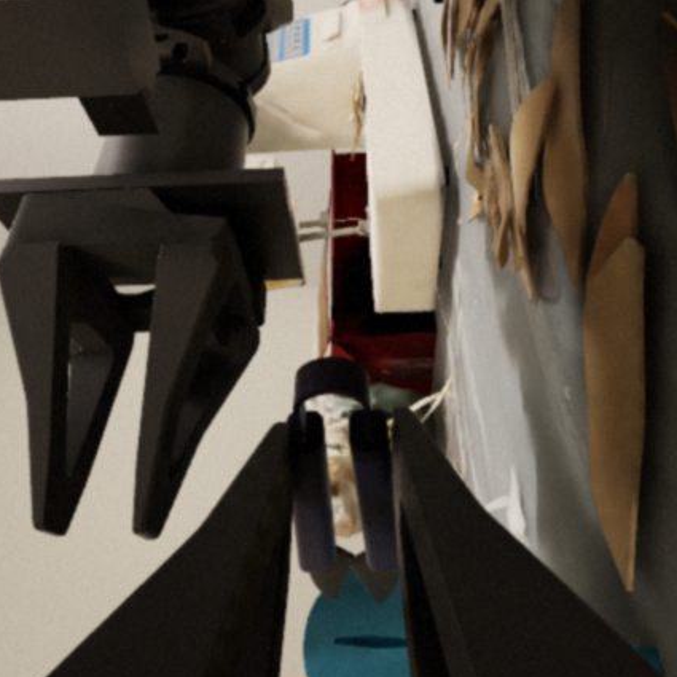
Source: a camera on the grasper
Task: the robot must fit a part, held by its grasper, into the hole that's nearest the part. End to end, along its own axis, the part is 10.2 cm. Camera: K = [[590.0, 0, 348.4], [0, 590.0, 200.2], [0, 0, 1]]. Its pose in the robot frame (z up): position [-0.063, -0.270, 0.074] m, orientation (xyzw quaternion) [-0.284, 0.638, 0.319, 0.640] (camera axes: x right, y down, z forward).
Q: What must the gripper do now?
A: Move the part 4.1 mm right and 4.8 mm closer to the camera. Then slide it straight in.

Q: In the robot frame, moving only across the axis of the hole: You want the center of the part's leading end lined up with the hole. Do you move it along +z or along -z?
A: -z

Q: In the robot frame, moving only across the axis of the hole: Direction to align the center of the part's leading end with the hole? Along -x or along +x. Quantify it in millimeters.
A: -x, 4.4 mm

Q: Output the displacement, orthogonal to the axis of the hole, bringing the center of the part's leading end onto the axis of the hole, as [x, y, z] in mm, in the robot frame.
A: [-4.4, -1.0, -4.4]

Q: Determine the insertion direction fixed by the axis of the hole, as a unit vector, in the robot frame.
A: [-0.21, 0.98, 0.00]

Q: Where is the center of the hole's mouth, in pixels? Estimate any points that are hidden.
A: [376, 642]

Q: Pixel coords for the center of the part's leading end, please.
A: [357, 604]

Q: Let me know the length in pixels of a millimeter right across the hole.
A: 3.7

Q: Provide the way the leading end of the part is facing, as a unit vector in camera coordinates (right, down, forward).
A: [0.05, 0.78, 0.62]

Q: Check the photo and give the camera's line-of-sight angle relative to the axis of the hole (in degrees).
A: 15 deg

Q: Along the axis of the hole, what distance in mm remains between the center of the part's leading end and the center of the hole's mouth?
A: Unclear from nearly end-on: probably 2 to 23 mm. A look from the side would help.

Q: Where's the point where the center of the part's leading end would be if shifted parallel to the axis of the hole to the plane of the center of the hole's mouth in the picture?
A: [359, 623]
